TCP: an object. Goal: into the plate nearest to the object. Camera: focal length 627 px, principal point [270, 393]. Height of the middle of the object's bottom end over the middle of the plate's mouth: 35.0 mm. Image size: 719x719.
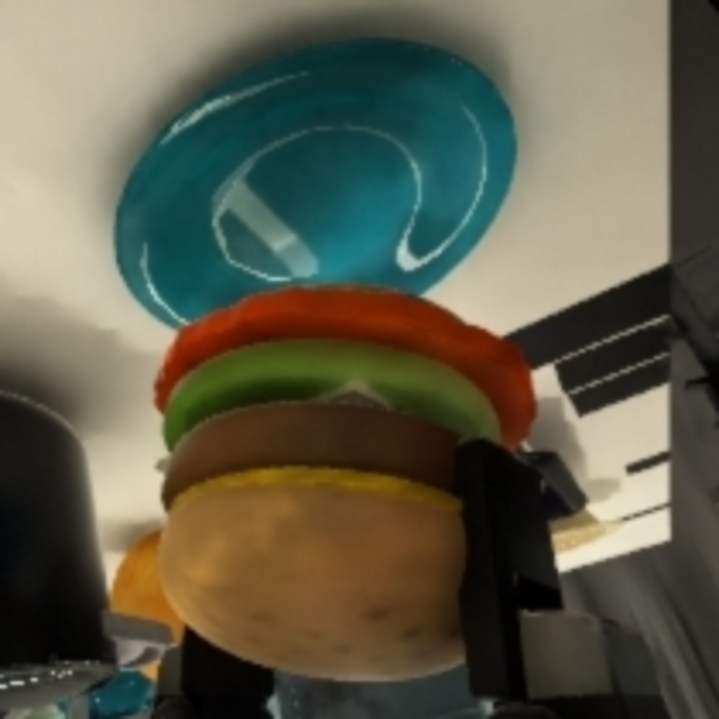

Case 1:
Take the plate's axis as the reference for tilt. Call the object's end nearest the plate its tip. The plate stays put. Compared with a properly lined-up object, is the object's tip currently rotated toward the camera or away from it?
The tip is rotated 9° away from the camera.
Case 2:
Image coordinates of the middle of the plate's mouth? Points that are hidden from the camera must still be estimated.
[316, 243]
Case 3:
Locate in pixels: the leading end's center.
[352, 364]
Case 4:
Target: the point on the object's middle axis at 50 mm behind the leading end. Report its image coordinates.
[337, 585]
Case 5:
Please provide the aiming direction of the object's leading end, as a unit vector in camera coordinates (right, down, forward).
[0.12, -0.86, 0.50]
